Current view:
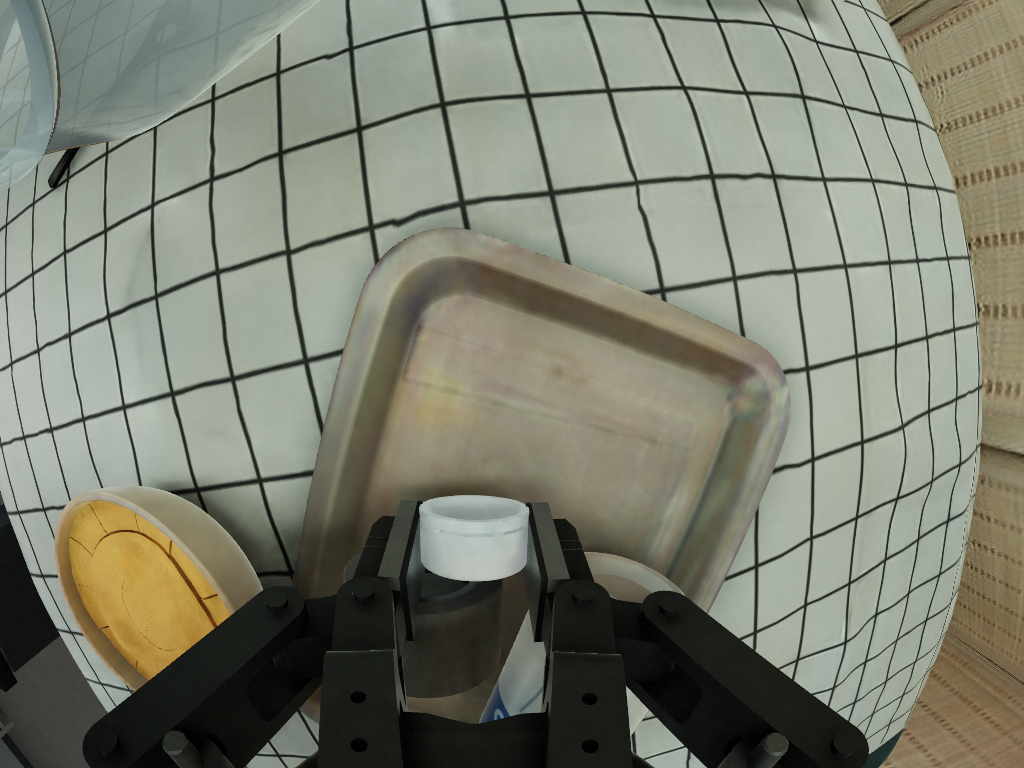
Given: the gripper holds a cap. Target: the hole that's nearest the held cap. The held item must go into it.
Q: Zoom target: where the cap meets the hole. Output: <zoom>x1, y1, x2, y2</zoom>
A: <zoom>270, 370, 640, 740</zoom>
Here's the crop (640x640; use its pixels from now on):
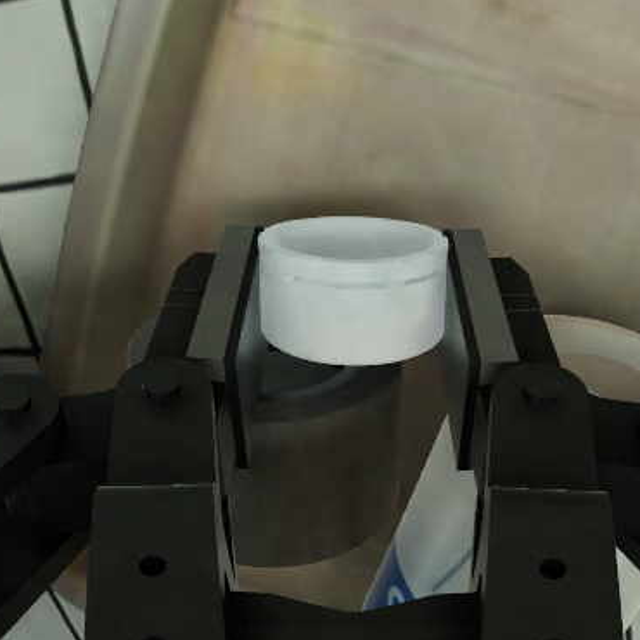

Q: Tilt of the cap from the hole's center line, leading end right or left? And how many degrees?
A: 0°

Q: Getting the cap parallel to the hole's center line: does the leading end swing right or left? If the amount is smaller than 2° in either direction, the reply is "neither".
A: neither

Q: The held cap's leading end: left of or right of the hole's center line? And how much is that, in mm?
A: right, 15.1 mm

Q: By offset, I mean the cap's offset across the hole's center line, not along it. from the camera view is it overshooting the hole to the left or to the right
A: to the right

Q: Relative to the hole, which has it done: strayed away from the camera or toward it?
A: toward

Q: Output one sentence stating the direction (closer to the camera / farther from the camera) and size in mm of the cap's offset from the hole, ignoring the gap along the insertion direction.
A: The cap is 8.3 mm closer to the camera.

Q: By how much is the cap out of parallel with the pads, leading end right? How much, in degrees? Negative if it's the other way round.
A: 0

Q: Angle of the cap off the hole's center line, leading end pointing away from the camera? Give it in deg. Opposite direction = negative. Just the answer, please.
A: -7

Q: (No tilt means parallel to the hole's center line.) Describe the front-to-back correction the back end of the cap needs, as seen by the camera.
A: Leaning toward the camera

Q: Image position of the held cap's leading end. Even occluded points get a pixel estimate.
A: (352, 332)

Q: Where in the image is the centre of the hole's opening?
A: (264, 346)

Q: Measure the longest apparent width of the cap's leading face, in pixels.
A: 182 px

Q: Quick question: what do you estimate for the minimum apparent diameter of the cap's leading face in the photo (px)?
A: 65 px

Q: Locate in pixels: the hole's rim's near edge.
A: (260, 393)

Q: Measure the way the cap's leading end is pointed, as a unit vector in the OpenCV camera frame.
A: [-0.03, 1.00, -0.03]

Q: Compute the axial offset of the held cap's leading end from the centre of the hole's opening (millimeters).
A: 7.4 mm

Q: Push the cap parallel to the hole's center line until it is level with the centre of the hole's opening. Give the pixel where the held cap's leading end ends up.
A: (352, 369)
